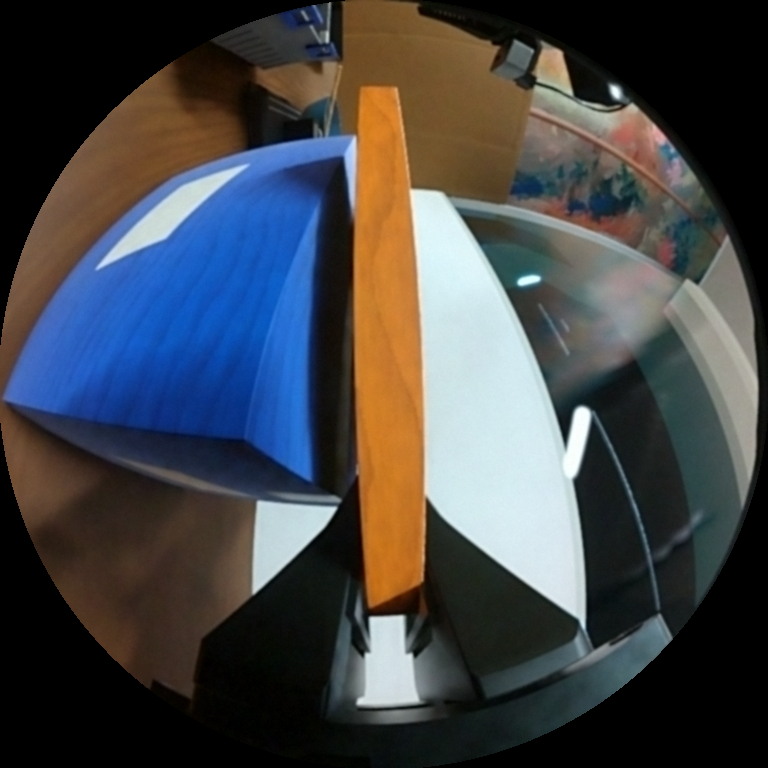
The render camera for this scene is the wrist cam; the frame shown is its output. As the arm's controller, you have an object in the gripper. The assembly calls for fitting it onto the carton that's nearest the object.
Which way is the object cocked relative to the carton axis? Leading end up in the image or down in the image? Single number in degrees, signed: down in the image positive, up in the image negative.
+1
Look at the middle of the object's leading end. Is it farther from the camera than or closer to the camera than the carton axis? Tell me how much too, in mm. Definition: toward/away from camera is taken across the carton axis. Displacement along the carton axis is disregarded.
Unclear from this view: somewhere between 28.0 mm closer and 10.0 mm closer. I'd look again from closer, or from another side.
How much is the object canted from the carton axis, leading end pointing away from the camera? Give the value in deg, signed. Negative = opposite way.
-1
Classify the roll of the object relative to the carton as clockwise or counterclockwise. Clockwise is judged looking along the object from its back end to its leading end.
counterclockwise
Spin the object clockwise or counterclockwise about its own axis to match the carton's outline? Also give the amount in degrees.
clockwise, 28°
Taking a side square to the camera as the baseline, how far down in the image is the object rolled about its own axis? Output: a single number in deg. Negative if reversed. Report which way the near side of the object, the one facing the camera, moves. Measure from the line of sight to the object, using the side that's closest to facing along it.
-12
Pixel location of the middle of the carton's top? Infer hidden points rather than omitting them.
(350, 316)
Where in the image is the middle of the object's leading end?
(363, 334)
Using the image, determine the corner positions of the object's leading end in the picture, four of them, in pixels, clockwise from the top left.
(360, 86), (364, 251), (369, 468), (368, 617)
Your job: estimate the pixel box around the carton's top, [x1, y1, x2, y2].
[242, 134, 362, 508]
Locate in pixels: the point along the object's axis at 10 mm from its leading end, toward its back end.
(392, 333)
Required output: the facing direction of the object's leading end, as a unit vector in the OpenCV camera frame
[-1.00, 0.03, -0.05]
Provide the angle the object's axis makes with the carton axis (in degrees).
2°
